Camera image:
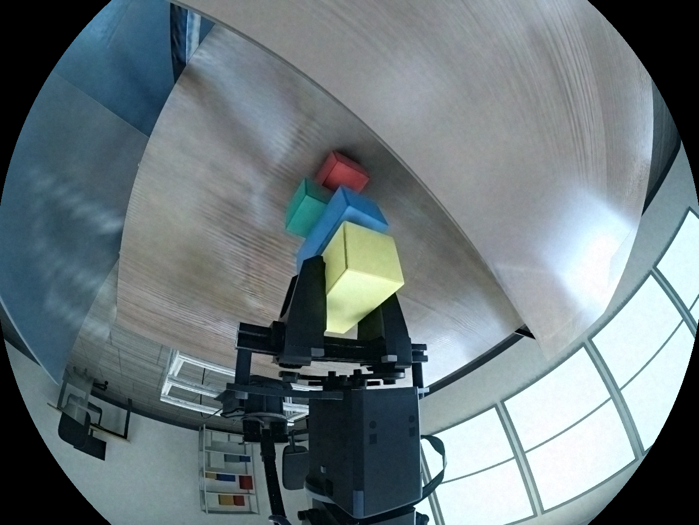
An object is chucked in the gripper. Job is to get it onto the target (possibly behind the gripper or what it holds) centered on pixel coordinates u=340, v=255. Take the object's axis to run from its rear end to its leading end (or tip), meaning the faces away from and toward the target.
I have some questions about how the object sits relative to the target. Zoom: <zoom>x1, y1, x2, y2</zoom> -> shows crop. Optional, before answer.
<zoom>250, 140, 430, 320</zoom>
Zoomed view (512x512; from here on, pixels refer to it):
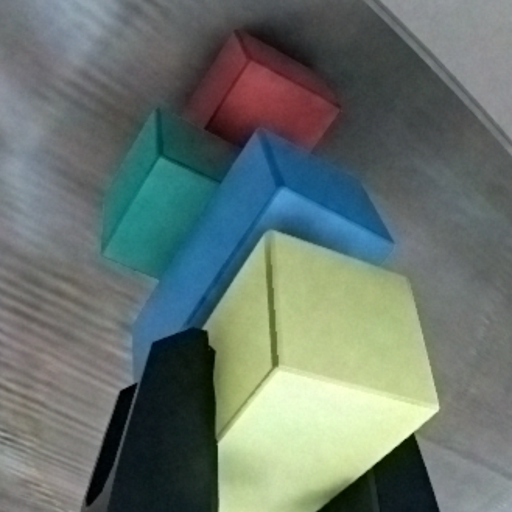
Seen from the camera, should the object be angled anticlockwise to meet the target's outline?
No
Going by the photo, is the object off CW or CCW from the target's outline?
It's off 7° CCW.
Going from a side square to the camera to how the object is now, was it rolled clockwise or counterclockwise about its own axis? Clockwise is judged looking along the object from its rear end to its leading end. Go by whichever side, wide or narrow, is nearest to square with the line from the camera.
clockwise
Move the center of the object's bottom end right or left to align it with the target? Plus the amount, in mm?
right, 0.3 mm
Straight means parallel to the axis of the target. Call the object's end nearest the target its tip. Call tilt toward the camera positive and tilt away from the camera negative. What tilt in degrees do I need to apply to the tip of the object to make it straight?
-9°
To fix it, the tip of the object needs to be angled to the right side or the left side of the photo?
It needs to be angled to the left side.
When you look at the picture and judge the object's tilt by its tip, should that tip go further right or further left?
The tip should go further left.
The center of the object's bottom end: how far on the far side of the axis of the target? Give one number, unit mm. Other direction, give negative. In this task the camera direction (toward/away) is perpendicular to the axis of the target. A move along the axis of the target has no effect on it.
-0.3
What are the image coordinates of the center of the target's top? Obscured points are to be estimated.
(257, 329)
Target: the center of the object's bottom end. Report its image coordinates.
(261, 354)
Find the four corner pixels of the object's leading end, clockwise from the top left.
(266, 224), (410, 275), (258, 441), (144, 416)
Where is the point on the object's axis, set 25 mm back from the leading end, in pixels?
(267, 467)
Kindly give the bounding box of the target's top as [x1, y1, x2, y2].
[129, 182, 401, 439]
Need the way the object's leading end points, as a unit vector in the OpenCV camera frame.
[-0.06, -0.79, 0.62]
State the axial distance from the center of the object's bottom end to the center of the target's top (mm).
7.7 mm
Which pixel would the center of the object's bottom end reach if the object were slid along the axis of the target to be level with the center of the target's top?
(255, 329)
